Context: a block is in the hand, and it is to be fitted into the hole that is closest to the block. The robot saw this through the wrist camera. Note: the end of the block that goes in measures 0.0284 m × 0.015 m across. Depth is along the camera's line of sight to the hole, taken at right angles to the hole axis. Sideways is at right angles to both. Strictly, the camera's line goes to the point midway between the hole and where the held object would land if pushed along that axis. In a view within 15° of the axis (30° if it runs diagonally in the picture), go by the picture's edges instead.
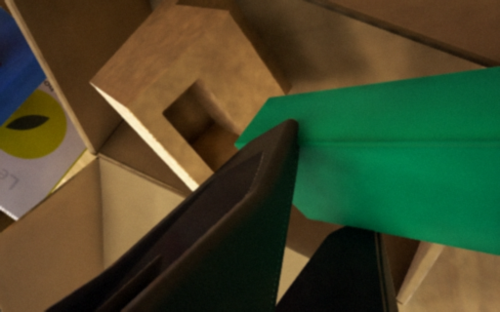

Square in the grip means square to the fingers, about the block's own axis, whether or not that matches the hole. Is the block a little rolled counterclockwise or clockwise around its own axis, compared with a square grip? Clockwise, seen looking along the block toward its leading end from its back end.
Counterclockwise
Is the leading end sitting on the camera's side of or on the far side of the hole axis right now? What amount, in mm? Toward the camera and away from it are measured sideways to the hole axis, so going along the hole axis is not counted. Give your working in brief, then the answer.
Leading end at (288, 159), hole at (208, 127)
Gap along the axis ≈ 56.9 mm
Pushed straight in, it lands at (194, 110)
Its miss has a component of 20.2 px towards the camera
Scale that way ≈ 2.68 px/mm
Offset = 20.2 / 2.68 = 7.5 mm
Answer: 7.5 mm to the camera's side
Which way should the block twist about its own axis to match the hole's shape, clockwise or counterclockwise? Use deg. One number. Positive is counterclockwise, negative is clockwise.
-3
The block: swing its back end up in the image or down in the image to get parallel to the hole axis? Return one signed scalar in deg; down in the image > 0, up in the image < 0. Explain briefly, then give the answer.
Leading end at (288, 159)
50 mm back along its center line: (473, 167)
If it were straight, that would be at (457, 248)
The difference has a component of 78.1 px up in the image
At about 6.23 px/mm, that's 78.1 / 6.23 = 12.5 mm
Its back end leans asin(12.5 / 50) = 14° that way, so its leading end points down in the image
Answer: 14
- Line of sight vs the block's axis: 36°
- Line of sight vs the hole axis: 29°
